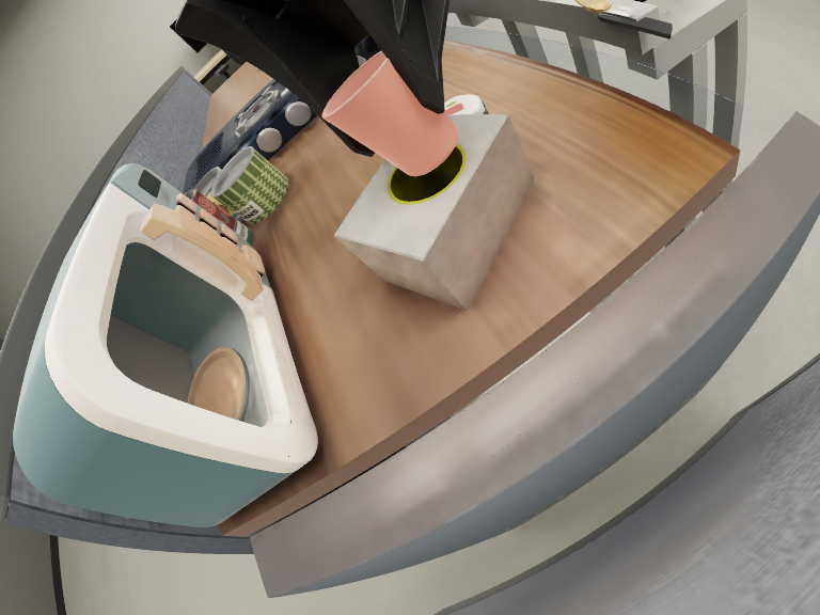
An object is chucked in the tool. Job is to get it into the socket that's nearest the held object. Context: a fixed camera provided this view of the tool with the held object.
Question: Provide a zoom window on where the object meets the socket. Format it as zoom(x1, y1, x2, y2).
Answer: zoom(290, 50, 510, 270)
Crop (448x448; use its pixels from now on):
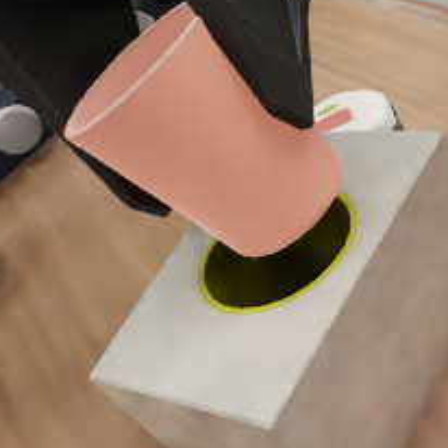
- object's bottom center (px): [291, 207]
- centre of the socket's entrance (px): [274, 244]
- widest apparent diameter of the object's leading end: 135 px
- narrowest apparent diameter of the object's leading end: 58 px
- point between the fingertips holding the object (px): [215, 167]
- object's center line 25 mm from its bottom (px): [220, 138]
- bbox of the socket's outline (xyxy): [204, 189, 350, 308]
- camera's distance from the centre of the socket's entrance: 19.2 cm
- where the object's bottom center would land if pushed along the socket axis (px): [304, 226]

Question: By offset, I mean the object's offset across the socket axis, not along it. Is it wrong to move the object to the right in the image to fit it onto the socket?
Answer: Yes

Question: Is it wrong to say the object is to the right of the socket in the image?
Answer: No

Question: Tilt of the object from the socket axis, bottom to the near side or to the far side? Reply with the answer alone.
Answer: near side

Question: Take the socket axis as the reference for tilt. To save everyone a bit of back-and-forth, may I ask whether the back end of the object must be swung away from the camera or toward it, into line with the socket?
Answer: Toward
